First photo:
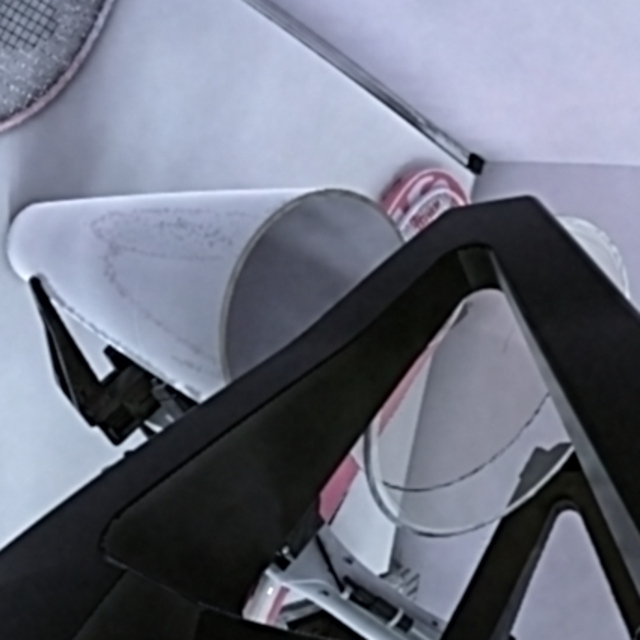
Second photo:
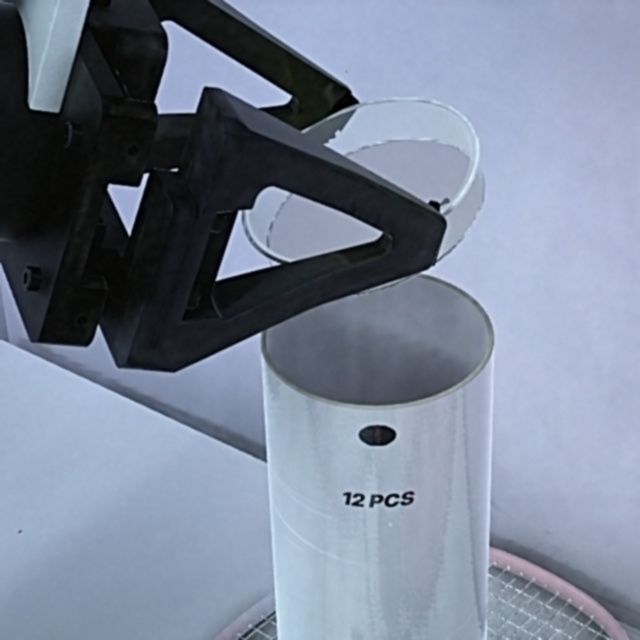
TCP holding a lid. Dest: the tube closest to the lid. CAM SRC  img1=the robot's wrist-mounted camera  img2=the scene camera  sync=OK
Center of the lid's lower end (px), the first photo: (475, 362)
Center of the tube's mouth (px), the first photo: (335, 324)
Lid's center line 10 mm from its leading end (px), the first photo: (511, 384)
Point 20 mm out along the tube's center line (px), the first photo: (396, 339)
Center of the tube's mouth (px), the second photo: (377, 335)
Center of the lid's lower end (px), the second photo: (374, 215)
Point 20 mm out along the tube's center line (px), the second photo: (375, 276)
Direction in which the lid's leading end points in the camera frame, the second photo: [0.34, 0.70, 0.63]
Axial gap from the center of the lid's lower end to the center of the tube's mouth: 40.3 mm
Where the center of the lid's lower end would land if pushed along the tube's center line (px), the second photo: (377, 337)
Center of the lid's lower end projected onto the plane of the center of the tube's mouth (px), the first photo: (335, 328)
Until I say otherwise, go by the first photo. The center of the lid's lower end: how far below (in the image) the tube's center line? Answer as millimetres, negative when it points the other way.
0.7
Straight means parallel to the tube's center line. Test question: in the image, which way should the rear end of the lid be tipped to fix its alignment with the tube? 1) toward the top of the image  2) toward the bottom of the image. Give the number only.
1
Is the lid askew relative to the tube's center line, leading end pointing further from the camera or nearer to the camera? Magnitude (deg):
Further, 10.9 deg
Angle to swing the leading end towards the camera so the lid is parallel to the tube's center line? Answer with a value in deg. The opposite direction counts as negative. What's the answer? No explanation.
10.9
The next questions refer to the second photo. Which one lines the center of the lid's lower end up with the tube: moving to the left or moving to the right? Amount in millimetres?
0.0 mm
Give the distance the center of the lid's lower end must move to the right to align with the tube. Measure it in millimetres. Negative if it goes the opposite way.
0.0
